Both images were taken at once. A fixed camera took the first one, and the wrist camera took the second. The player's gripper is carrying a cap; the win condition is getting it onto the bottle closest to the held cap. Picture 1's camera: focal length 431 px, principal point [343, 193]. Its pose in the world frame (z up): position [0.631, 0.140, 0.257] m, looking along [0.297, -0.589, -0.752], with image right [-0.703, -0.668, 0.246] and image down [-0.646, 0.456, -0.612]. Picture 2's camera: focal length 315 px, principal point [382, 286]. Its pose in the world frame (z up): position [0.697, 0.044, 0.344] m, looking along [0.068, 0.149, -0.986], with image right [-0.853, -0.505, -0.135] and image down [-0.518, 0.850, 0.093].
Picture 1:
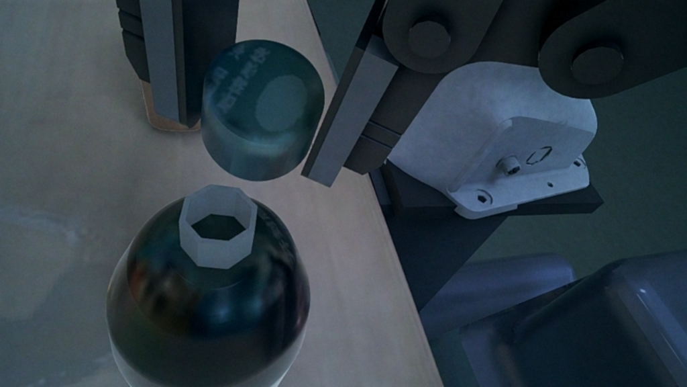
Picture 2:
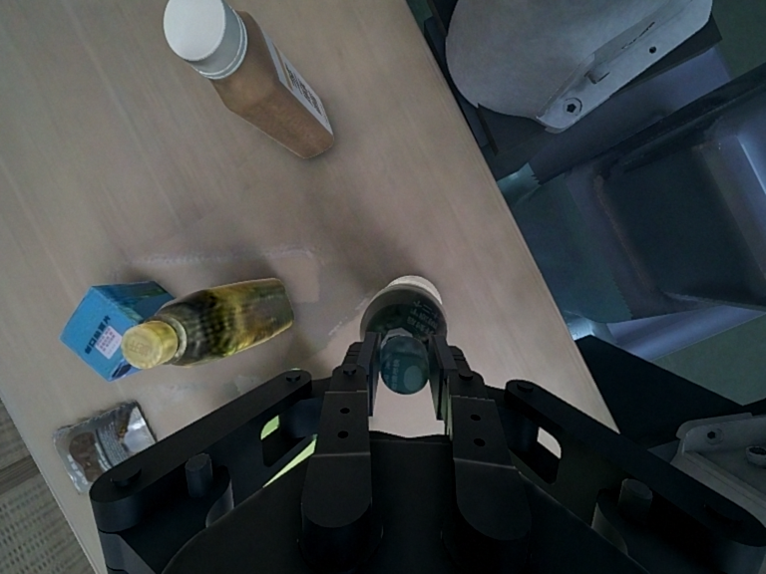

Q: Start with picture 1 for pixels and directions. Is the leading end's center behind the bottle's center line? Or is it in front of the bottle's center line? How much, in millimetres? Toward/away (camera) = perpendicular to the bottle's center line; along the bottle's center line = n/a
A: Behind, 2.3 mm
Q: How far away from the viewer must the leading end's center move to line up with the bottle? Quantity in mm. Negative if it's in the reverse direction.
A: -2.3
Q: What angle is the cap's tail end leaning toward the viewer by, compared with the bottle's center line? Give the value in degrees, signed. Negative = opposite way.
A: 15
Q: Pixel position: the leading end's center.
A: [258, 131]
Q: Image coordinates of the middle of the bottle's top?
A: [219, 213]
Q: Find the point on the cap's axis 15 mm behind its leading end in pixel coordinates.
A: [266, 89]
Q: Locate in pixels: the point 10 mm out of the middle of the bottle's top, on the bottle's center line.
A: [220, 189]
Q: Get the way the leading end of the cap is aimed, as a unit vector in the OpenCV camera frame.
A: [-0.27, 0.39, 0.88]
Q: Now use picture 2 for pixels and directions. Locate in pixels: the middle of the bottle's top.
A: [397, 348]
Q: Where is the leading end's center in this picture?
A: [404, 356]
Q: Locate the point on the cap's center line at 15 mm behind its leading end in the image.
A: [404, 374]
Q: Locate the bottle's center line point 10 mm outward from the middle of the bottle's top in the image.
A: [395, 353]
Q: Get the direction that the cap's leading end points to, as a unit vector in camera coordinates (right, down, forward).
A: [0.04, -0.33, 0.94]
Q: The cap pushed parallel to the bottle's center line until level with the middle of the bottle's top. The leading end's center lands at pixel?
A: [407, 341]
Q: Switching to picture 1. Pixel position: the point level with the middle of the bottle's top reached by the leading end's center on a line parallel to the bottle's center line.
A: [247, 208]
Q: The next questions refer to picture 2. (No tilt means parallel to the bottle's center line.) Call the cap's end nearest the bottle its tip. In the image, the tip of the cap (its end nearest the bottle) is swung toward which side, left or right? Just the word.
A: left
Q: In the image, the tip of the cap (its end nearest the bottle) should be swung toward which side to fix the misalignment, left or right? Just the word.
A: right
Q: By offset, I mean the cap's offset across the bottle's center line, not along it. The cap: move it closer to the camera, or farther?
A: Farther
